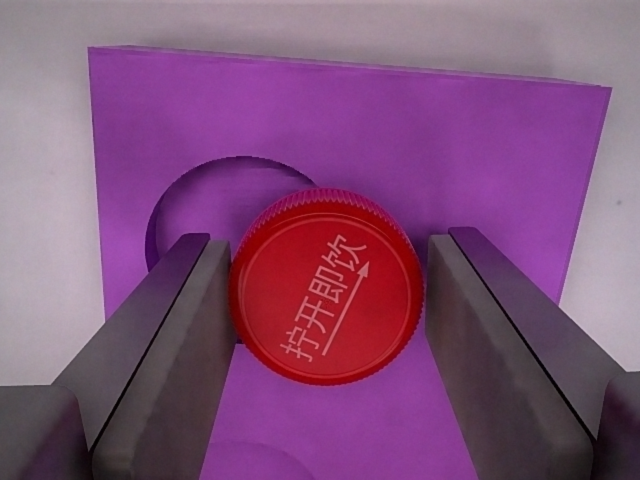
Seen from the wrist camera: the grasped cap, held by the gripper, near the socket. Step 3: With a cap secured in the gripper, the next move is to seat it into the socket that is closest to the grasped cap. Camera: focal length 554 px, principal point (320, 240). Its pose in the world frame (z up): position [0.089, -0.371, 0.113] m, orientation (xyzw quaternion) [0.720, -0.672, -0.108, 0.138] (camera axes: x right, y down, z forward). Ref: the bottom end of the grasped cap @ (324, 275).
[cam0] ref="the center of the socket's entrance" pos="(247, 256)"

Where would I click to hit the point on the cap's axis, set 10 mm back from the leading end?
(325, 294)

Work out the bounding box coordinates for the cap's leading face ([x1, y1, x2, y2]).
[236, 187, 413, 356]

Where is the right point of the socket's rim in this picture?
(347, 263)

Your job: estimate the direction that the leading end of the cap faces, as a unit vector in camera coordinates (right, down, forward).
[-0.01, -0.24, 0.97]

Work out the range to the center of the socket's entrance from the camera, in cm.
9.8 cm

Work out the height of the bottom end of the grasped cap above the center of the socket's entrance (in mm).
5.1 mm

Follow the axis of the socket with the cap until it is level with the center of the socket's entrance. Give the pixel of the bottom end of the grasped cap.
(323, 263)

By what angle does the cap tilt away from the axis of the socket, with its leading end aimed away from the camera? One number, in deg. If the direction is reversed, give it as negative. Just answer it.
6

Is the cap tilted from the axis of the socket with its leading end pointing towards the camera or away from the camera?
Away

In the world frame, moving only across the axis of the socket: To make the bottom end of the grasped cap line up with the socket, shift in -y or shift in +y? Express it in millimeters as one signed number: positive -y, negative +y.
-13.5

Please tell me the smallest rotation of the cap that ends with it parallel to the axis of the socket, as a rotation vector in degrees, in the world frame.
[2, -6, 0]

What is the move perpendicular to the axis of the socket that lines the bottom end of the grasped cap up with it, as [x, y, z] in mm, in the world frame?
[0.5, 13.5, 0.0]

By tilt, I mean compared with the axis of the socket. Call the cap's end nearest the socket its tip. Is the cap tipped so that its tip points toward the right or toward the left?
Its tip points toward the right.

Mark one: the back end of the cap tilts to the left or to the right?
left

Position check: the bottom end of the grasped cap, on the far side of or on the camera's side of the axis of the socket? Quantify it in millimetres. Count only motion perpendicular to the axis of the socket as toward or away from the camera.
Far side, 0.3 mm

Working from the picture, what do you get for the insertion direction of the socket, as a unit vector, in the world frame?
[0.00, 0.00, -1.00]
